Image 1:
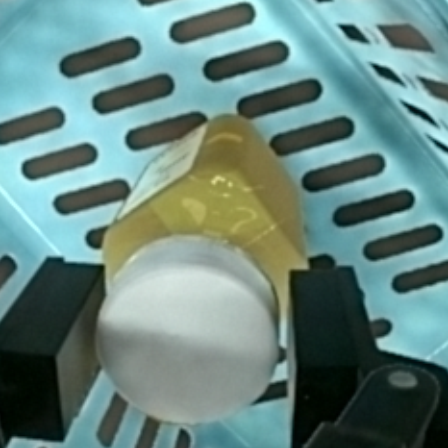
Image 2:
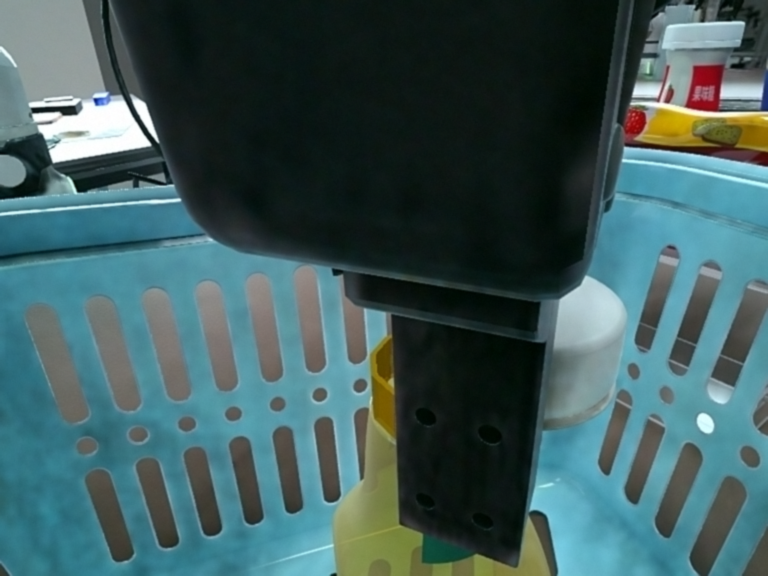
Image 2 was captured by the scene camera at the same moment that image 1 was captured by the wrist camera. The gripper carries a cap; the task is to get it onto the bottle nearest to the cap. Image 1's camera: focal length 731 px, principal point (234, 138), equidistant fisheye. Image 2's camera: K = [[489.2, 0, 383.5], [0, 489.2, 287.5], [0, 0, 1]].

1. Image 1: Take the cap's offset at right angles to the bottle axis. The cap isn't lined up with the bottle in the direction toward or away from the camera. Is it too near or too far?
Too near
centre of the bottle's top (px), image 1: (179, 371)
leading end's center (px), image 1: (193, 314)
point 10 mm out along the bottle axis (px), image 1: (174, 392)
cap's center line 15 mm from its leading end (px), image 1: (186, 345)
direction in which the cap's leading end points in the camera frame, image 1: [0.04, -0.21, 0.98]
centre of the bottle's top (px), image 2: (438, 359)
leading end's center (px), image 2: (514, 367)
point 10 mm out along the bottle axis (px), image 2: (439, 323)
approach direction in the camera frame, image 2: [0.03, 0.90, 0.44]
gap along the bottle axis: 5 mm
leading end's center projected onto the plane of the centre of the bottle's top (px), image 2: (512, 387)
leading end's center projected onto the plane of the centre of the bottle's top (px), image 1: (195, 305)
